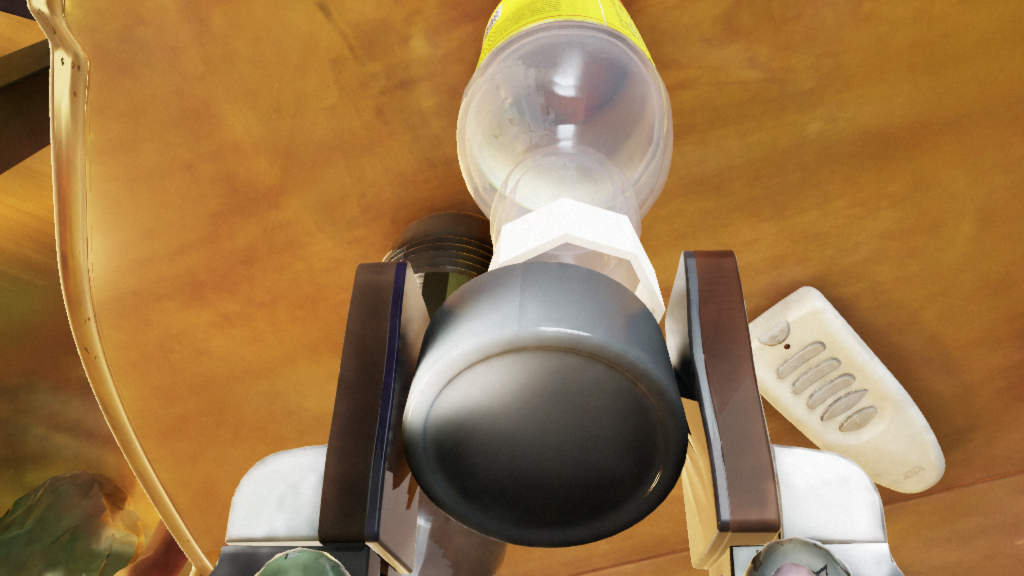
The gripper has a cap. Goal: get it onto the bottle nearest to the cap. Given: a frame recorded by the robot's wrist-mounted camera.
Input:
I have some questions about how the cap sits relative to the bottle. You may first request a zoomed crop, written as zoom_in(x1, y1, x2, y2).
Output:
zoom_in(350, 70, 830, 550)
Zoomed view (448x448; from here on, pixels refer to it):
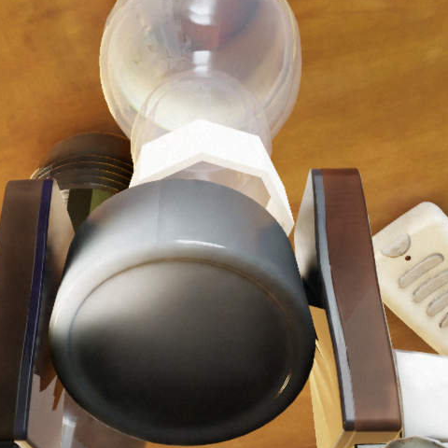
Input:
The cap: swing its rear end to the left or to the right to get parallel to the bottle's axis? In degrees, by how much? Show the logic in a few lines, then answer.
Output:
Leading end at [180, 277]
10 mm back along its center line: [180, 319]
If it were straight, that would be at [180, 319]
The difference has a component of 0.1 px to the right
At about 7.15 px/mm, that's 0.1 / 7.15 = 0.0 mm
Its rear end leans asin(0.0 / 10) = 0° that way
So: 0°
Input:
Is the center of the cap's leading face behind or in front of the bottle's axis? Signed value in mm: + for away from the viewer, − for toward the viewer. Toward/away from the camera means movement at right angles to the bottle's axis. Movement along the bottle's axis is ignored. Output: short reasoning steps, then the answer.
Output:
Leading end at [180, 277], bottle at [206, 229]
Gap along the axis ≈ 16.6 mm
Pushed straight on, it lands at [179, 220]
Its miss has a component of 10.2 px toward the viewer
Scale that way ≈ 4.92 px/mm
Offset = 10.2 / 4.92 = 2.1 mm
So: -2.1
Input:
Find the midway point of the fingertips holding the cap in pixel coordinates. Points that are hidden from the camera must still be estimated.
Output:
[180, 201]
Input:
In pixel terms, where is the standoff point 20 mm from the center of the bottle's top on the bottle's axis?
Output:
[211, 300]
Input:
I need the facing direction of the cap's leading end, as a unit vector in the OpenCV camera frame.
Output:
[0.03, -0.50, 0.87]
